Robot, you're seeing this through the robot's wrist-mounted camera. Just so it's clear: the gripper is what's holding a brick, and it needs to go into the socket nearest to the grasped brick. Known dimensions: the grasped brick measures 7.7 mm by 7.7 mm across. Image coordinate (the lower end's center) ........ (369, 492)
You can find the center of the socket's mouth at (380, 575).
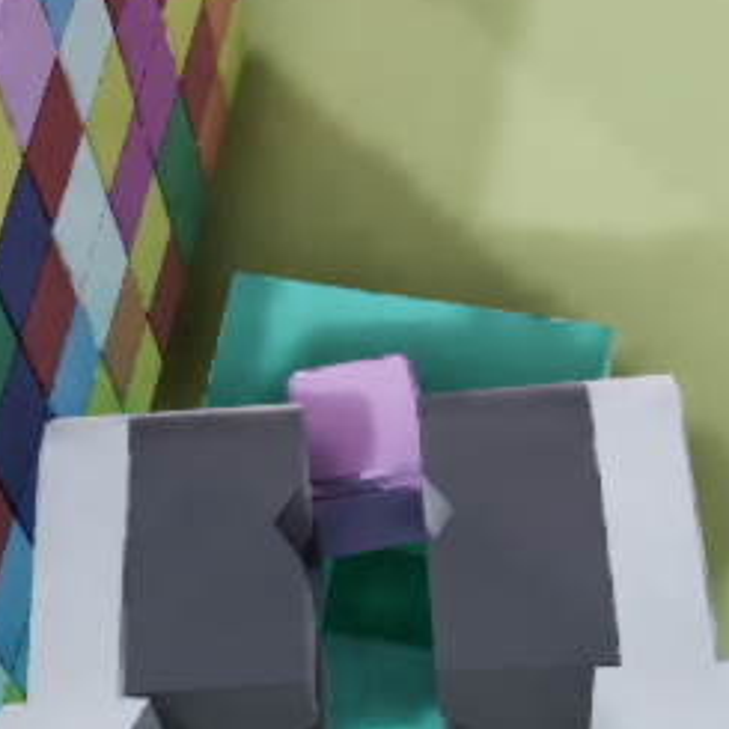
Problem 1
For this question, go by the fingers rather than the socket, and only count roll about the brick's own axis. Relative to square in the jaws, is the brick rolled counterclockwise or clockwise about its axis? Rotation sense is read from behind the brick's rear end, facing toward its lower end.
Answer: counterclockwise
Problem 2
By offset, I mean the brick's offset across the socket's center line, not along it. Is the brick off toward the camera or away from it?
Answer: away
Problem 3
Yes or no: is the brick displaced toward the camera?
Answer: No
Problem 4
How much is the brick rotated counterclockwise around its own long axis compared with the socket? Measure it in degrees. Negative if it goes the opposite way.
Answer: 21
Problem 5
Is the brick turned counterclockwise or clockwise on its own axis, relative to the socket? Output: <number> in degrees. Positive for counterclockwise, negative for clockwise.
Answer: 21
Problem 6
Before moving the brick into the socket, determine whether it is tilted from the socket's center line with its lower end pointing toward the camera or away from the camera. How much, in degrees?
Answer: toward, 1 degree
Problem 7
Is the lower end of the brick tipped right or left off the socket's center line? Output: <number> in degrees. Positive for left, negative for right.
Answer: 0
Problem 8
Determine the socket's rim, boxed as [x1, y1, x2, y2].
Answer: [304, 504, 455, 649]
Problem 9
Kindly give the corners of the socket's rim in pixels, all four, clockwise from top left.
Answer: (330, 504), (455, 525), (433, 649), (304, 627)
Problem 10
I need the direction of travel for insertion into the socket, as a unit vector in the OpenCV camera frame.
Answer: [0.08, 0.53, 0.85]
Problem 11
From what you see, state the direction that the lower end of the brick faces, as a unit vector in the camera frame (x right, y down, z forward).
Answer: [0.08, 0.54, 0.84]
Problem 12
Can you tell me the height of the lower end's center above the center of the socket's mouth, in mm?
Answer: 7.0 mm
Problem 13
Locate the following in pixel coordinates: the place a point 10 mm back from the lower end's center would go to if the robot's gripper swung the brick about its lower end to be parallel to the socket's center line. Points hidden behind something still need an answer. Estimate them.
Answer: (359, 429)
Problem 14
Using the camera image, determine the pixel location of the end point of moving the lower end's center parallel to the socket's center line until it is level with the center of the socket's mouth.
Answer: (375, 532)
